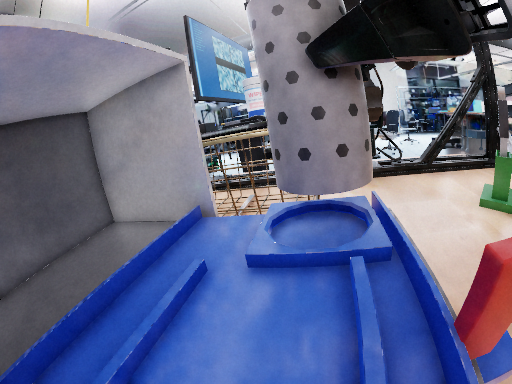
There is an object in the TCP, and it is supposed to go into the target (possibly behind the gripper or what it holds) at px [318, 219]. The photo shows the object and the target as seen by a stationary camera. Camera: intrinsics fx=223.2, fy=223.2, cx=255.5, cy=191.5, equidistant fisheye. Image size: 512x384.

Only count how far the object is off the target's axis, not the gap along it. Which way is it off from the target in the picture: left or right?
Right
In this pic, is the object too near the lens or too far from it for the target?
Too far
